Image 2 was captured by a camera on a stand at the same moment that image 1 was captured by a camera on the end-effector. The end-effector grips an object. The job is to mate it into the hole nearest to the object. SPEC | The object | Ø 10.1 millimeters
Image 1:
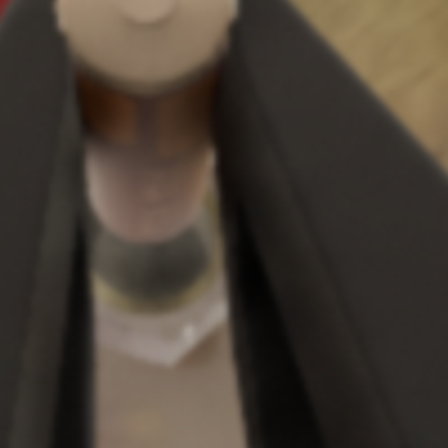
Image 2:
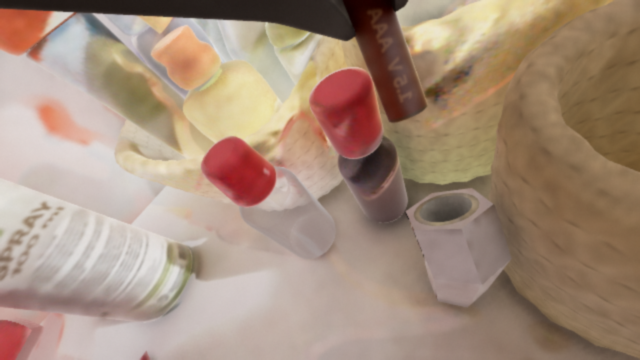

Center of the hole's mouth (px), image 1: (149, 238)
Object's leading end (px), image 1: (147, 189)
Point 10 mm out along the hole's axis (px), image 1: (149, 215)
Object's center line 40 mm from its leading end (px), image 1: (146, 24)
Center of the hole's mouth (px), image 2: (444, 208)
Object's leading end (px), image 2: (408, 115)
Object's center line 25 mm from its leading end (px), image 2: (371, 16)
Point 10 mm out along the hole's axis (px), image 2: (433, 179)
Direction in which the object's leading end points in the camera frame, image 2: [0.45, 0.85, 0.27]
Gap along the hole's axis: 30.9 mm
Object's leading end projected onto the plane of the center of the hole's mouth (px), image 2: (445, 213)
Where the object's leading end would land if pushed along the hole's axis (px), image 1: (148, 265)
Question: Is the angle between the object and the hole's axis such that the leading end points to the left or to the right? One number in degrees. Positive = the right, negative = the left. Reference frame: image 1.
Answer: 0
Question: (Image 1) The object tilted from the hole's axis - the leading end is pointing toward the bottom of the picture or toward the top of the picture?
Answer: Up
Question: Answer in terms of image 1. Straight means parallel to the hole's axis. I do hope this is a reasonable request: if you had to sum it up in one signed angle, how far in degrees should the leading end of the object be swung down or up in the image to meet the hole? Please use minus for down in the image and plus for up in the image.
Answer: -2°
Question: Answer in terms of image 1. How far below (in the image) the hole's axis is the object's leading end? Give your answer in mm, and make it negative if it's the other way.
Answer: 3.2
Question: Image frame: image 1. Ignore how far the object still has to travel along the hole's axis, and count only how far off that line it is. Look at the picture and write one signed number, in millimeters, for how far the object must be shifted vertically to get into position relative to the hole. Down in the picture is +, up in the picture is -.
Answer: -3.2 mm
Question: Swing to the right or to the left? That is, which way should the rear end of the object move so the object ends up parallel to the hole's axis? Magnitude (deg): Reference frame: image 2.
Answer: 0°
